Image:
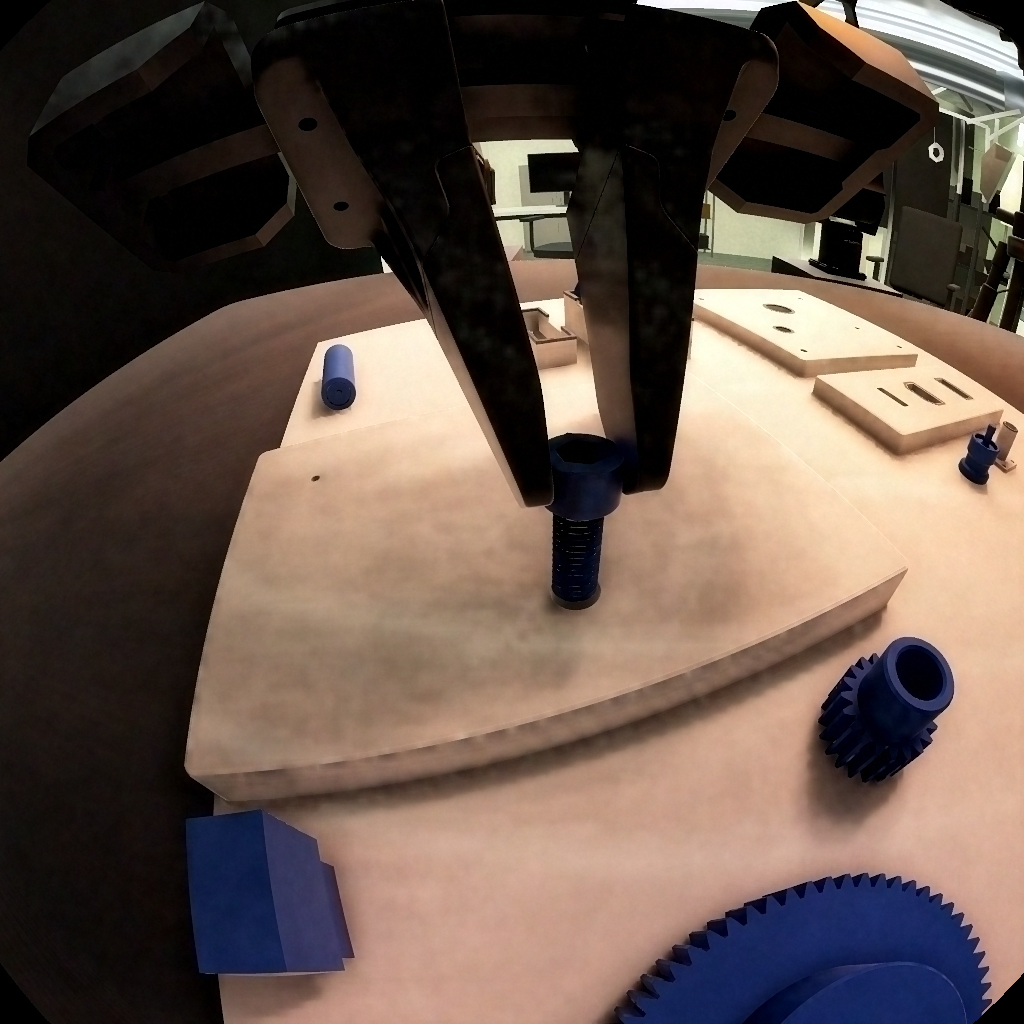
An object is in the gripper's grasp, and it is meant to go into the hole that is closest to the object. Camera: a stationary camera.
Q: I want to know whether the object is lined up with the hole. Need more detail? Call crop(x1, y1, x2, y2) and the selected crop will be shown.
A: crop(490, 470, 700, 680)
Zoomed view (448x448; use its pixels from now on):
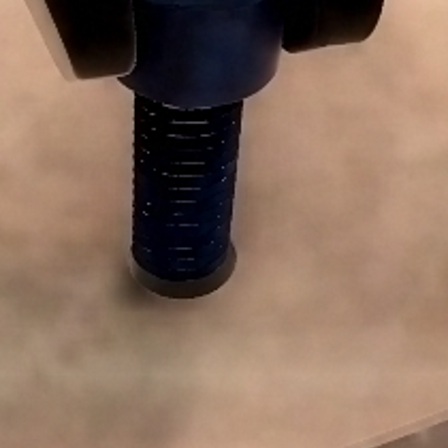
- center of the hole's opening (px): (182, 256)
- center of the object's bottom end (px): (179, 250)
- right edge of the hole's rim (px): (235, 257)
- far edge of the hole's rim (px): (183, 217)
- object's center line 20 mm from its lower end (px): (193, 55)
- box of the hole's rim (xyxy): [129, 217, 234, 297]
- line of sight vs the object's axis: 45 deg
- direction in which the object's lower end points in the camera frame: [0.03, 0.81, 0.59]
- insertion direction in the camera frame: [0.08, 0.77, 0.63]
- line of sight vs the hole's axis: 41 deg
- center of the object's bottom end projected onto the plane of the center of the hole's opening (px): (179, 257)
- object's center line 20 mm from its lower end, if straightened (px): (182, 65)
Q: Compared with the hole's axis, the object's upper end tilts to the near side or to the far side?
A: far side
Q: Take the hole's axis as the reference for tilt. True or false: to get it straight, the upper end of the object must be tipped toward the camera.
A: True
